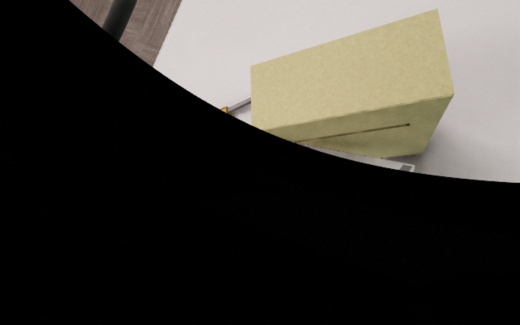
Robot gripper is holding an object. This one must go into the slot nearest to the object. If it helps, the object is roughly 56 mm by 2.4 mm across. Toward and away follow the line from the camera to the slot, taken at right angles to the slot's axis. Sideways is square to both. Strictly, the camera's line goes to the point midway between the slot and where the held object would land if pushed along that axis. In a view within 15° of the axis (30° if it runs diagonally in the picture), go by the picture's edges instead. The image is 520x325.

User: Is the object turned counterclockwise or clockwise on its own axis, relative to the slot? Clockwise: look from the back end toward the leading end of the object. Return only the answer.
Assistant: Clockwise
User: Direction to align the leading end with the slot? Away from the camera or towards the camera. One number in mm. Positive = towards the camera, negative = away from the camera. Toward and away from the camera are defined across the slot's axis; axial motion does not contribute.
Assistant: 4.4
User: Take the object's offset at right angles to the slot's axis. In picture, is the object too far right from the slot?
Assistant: Yes
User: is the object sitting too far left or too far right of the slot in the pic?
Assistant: too far right
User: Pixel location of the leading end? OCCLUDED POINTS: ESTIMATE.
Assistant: (354, 153)
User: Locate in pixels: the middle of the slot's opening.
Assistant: (347, 134)
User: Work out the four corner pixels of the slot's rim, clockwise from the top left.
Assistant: (293, 141), (411, 123), (410, 125), (295, 142)
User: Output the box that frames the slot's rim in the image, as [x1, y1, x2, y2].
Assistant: [293, 123, 411, 142]
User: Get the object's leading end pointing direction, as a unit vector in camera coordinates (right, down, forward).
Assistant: [0.28, -0.95, 0.13]
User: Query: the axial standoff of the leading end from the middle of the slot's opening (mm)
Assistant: 9.8 mm
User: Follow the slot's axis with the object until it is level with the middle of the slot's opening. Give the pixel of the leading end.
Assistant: (352, 135)
